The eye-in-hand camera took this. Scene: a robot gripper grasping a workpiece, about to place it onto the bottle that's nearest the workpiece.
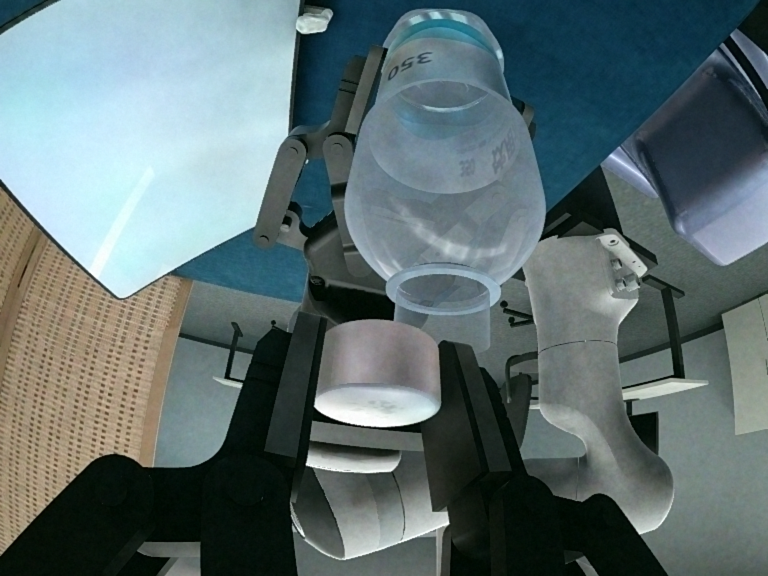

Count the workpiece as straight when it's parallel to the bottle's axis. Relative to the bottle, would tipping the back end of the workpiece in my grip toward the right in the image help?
No
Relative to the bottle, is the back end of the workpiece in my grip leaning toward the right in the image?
Yes
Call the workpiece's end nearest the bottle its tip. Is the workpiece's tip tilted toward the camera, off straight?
No.
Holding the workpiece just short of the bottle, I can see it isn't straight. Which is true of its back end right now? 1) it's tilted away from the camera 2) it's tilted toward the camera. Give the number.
2
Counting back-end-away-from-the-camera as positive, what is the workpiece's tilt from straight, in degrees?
-16 degrees
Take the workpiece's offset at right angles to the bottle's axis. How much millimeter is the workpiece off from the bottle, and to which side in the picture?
15.5 mm to the left
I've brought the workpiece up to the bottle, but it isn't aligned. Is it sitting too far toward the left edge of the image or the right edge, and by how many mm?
The left edge, 15.5 mm
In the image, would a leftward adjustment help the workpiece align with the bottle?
No
